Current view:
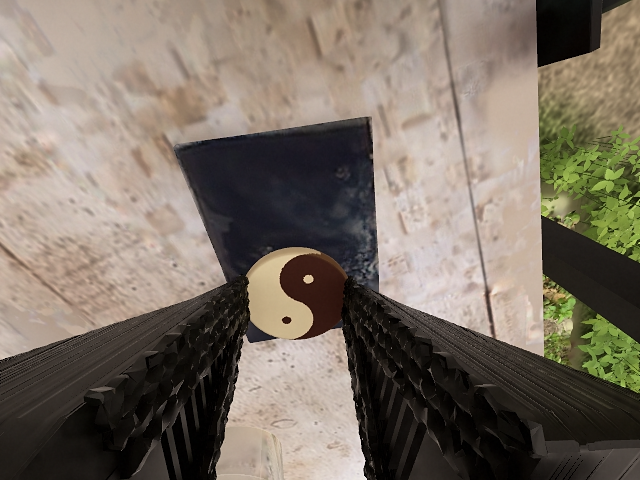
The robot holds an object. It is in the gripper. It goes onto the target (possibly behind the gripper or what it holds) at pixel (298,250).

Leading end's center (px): [297, 293]
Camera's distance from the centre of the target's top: 13.4 cm
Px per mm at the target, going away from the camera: 1.7
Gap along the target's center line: 34 mm
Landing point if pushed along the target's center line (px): [298, 249]

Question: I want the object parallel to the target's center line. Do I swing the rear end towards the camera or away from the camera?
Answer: Away

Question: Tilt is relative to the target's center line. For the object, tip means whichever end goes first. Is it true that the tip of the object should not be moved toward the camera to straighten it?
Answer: No

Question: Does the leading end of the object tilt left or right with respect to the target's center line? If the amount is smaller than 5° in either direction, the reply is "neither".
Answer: neither

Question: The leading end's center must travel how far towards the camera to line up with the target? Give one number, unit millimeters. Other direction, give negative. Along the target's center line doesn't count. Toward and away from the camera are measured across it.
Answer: -1
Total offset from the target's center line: 1 mm
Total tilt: 4.4°
